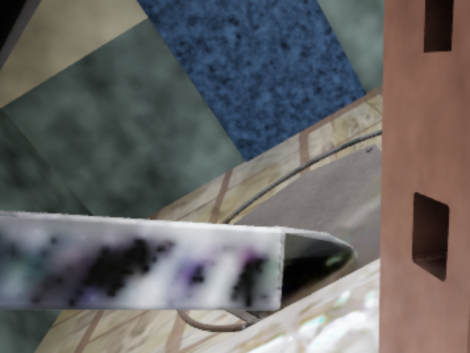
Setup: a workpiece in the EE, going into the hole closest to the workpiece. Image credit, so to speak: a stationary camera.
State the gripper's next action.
Swing the workpiece's tail end 8.0° toward the bottom of the picture and 3.1° further from the camera, pivoting on its leading end. Roll it 13.2° clockwise, as seen from its tail end. Shift the workpiece 3 mm toward the top of the picture and 1 mm nearer to the camera. Then guide it straight in.

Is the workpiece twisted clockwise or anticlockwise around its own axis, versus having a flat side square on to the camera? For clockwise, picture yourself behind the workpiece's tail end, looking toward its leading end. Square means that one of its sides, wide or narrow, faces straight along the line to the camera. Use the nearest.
Clockwise

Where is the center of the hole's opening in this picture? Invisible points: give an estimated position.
(429, 235)

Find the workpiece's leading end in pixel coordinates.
(274, 266)

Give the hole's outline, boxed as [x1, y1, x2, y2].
[411, 191, 449, 283]

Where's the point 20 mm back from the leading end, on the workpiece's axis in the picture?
(166, 264)

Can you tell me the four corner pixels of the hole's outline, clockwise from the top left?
(413, 191), (449, 205), (445, 283), (411, 261)

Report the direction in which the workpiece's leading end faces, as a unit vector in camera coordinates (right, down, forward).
[0.91, 0.04, 0.42]

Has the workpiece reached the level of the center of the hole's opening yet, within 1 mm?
No

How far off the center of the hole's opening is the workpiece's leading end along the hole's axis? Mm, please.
34 mm

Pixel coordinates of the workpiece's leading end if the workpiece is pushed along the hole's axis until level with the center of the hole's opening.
(428, 249)
